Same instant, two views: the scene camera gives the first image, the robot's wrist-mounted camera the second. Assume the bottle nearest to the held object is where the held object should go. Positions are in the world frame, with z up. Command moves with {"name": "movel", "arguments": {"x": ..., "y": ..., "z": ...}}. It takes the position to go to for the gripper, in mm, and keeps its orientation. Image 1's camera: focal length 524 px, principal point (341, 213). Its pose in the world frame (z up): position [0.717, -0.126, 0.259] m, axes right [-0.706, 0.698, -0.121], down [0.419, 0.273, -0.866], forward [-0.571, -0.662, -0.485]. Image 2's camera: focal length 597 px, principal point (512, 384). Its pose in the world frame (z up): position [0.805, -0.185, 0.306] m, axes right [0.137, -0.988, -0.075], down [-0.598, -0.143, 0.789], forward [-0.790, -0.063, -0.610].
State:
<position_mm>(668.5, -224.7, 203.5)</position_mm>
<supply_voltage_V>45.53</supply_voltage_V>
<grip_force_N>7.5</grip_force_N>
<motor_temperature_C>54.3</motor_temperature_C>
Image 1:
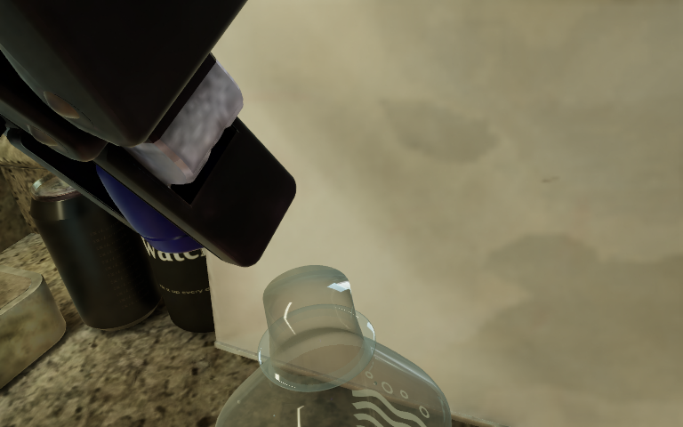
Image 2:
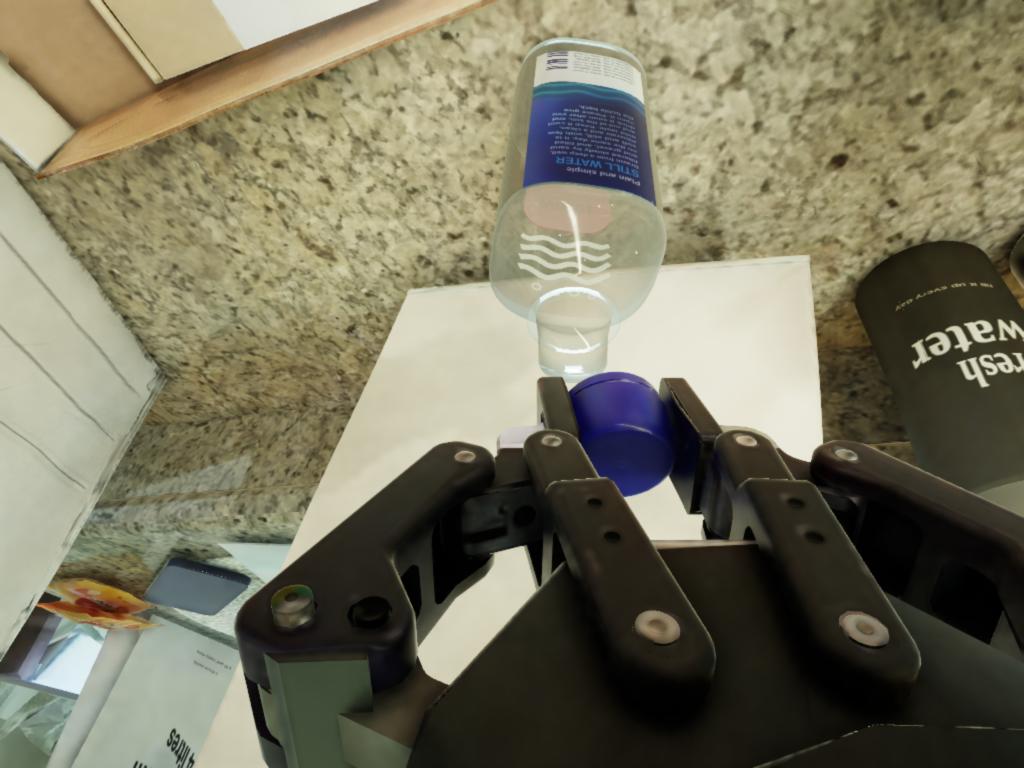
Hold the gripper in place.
{"name": "movel", "arguments": {"x": 668.5, "y": -224.7, "z": 203.5}}

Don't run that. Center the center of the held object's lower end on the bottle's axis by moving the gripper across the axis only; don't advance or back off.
{"name": "movel", "arguments": {"x": 651.5, "y": -217.4, "z": 203.5}}
